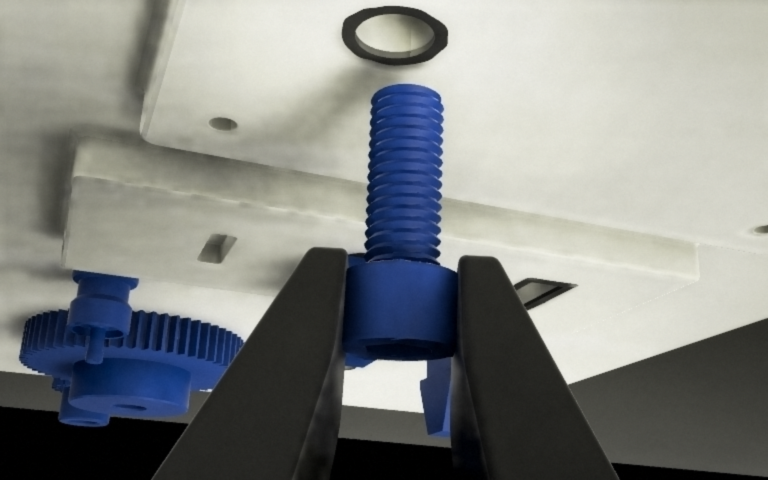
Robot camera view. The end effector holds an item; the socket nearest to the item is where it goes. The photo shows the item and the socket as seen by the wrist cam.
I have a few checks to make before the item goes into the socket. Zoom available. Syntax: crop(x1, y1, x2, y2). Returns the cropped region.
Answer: crop(210, 0, 660, 450)
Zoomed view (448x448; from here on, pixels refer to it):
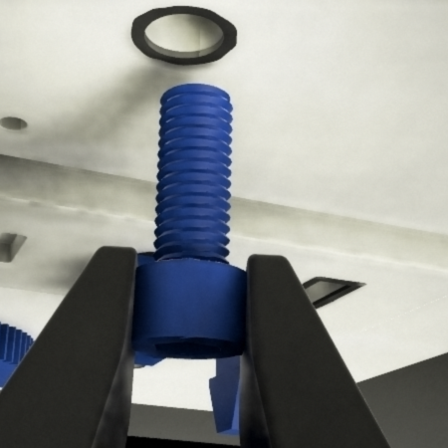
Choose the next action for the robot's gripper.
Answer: Swing the item's rear end 3.2° toward the viewer, pivoting on its leading end. Shift the item 1.6 mm to the left and 3.7 mm toward the viewer. Then guide it straight in.
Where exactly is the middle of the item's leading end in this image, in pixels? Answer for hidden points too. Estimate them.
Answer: (196, 100)
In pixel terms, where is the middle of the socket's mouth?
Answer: (184, 36)
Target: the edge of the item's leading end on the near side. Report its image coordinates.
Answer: (197, 83)
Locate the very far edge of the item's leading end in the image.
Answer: (195, 115)
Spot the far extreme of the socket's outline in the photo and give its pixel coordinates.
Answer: (183, 58)
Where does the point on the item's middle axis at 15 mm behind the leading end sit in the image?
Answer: (192, 226)
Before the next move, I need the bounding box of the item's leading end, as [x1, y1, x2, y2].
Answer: [160, 83, 232, 115]
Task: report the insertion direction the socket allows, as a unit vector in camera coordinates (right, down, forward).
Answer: [0.03, -0.94, 0.35]
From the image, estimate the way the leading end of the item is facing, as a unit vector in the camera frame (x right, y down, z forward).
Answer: [0.04, -0.96, 0.29]
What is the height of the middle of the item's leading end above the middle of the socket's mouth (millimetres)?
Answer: 5.8 mm
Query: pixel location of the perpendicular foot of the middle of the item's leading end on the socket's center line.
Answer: (182, 83)
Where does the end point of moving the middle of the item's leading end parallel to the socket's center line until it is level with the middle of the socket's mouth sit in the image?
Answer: (197, 54)
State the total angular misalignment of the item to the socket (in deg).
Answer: 3.2°
